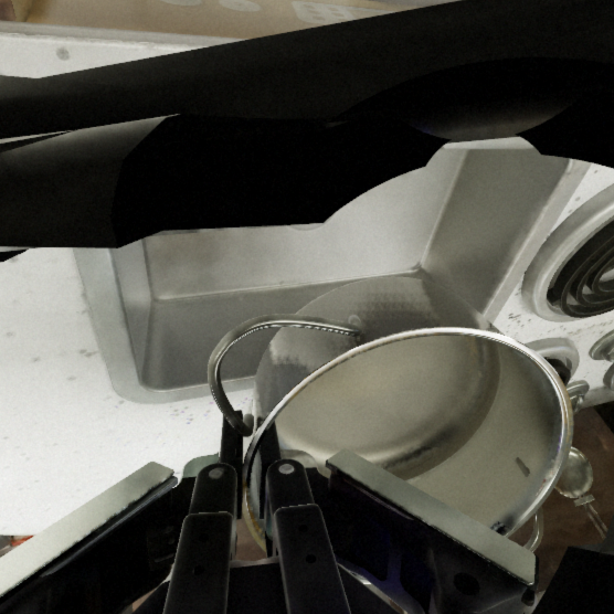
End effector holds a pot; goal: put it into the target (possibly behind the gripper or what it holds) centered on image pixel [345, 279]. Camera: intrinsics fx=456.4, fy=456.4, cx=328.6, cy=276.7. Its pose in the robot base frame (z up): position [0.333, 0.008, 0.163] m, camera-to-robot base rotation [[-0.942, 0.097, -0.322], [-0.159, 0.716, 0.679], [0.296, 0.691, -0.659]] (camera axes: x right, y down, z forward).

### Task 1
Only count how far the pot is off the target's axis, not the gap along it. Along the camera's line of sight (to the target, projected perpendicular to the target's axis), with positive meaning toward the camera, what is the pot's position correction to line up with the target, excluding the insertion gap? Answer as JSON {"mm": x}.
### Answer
{"mm": 15.1}
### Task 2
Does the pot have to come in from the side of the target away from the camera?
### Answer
Yes
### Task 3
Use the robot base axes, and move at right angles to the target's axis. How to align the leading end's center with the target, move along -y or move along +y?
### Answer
-y
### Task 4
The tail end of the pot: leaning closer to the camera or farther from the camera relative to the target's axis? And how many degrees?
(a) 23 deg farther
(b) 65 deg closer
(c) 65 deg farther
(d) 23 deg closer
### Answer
d
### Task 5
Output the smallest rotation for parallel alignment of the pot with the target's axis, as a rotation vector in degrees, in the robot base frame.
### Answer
[-20, -10, 0]
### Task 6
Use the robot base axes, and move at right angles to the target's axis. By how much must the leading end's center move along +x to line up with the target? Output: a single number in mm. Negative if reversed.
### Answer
-0.2
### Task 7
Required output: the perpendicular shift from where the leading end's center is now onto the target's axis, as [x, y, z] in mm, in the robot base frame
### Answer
[-0.2, -17.0, 0.0]
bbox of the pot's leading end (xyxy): [268, 283, 471, 456]
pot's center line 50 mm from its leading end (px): [403, 452]
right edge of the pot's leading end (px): [468, 334]
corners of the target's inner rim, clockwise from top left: [88, 151], [579, 147], [466, 340], [141, 394]
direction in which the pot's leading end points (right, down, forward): [-0.17, -0.41, 0.90]
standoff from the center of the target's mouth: 52.6 mm
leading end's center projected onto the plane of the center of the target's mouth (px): [339, 300]
